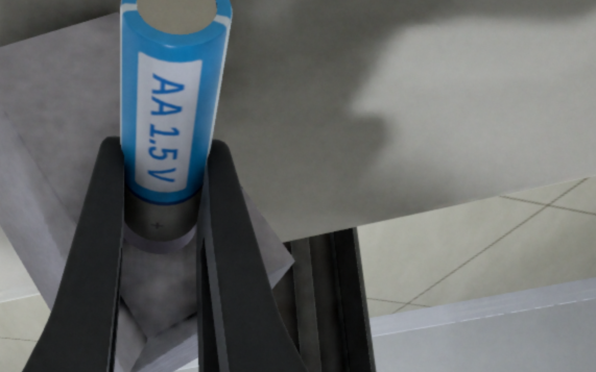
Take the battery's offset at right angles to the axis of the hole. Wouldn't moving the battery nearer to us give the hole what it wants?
No
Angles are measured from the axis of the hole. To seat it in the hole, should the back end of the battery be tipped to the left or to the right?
right
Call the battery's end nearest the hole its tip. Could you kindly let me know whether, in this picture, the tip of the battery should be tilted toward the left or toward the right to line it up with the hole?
The tip should be tilted toward the left.
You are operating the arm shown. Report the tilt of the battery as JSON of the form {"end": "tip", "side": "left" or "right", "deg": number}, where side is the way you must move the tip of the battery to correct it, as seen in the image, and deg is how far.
{"end": "tip", "side": "left", "deg": 9.7}
